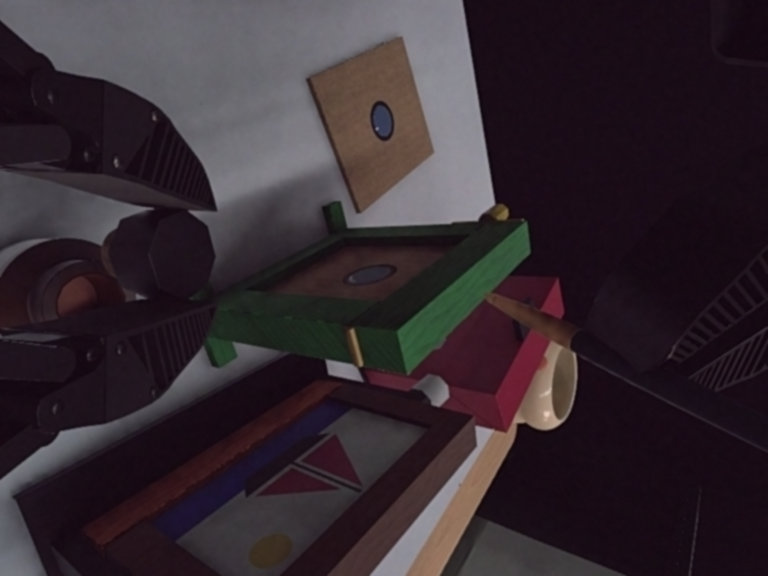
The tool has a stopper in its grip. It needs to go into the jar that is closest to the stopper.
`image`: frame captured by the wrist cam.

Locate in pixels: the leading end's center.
[123, 253]

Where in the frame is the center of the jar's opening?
[92, 304]

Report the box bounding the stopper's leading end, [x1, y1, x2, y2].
[99, 226, 145, 280]

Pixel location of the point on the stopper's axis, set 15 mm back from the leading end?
[154, 254]

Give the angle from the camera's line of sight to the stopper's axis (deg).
41 deg

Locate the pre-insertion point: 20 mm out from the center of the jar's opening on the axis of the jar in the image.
[115, 307]

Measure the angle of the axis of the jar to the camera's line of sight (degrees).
22 deg

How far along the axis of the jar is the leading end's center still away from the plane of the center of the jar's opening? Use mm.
17.1 mm

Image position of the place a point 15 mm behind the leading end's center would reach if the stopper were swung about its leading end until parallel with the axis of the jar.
[143, 253]

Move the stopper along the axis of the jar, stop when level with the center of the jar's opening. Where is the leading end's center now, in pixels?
[103, 253]

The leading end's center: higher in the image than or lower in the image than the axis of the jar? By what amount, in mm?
Higher, 20.2 mm

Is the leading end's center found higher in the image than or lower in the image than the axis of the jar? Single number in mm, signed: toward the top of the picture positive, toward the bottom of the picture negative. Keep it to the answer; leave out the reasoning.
20.2

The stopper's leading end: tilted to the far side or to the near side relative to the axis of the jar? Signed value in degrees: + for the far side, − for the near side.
-17

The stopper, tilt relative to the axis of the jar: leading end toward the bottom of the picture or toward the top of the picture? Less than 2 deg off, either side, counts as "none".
none

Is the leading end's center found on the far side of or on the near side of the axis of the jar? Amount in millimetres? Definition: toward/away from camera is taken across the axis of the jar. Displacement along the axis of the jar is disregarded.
Far side, 2.3 mm

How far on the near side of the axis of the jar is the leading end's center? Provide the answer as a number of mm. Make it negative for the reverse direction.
-2.3
